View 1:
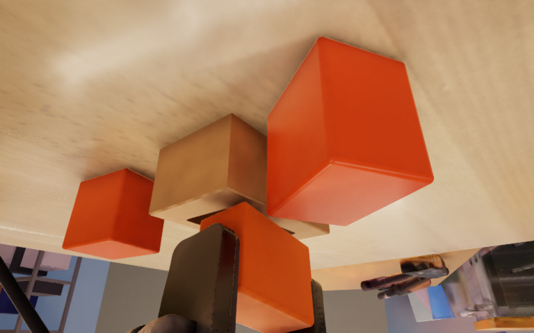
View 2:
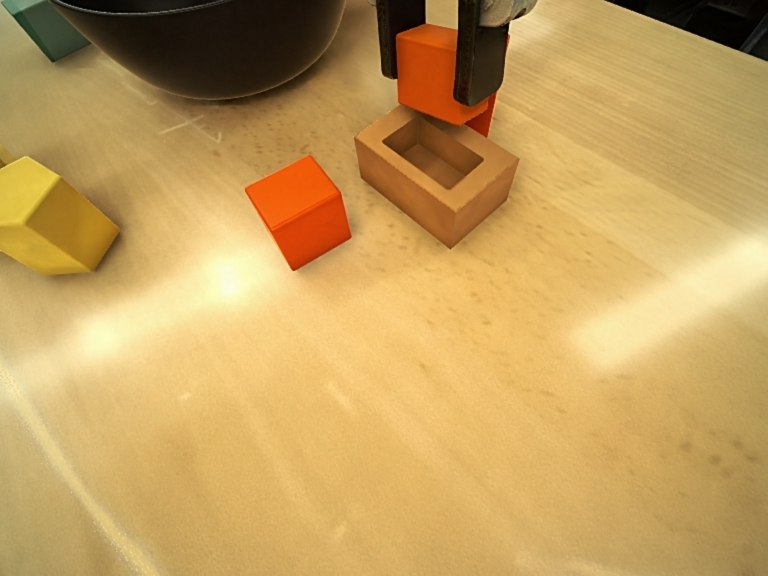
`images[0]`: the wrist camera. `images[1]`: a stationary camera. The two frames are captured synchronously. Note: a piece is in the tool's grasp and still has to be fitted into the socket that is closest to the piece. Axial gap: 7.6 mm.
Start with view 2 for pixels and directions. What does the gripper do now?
Tilt the piece's tail end 3 degrees right and 15 degrees to the near side, pivoting on its leading end. Shift the piece 0.003 m left and 0.018 m to the near side. Then push it straight in.
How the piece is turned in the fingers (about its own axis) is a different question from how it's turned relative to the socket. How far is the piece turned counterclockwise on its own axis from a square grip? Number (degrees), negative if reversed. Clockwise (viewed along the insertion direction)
-1
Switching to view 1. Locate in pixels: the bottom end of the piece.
[258, 233]
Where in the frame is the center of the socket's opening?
[244, 227]
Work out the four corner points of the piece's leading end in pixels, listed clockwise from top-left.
[199, 219], [244, 198], [310, 246], [269, 261]
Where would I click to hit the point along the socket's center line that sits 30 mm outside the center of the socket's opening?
[241, 307]
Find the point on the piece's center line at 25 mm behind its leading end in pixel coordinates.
[255, 307]
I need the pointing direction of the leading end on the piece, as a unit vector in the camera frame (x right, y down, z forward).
[0.01, -0.74, 0.67]
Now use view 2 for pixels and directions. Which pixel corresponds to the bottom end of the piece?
[441, 107]
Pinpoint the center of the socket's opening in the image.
[432, 150]
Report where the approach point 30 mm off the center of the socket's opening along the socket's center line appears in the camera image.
[435, 88]
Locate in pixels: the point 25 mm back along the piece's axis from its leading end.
[442, 43]
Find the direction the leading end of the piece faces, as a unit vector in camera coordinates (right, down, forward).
[0.10, 0.67, 0.74]
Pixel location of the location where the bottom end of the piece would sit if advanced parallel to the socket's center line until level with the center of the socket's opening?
[440, 121]
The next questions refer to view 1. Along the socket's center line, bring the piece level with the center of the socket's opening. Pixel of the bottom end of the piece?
[258, 213]
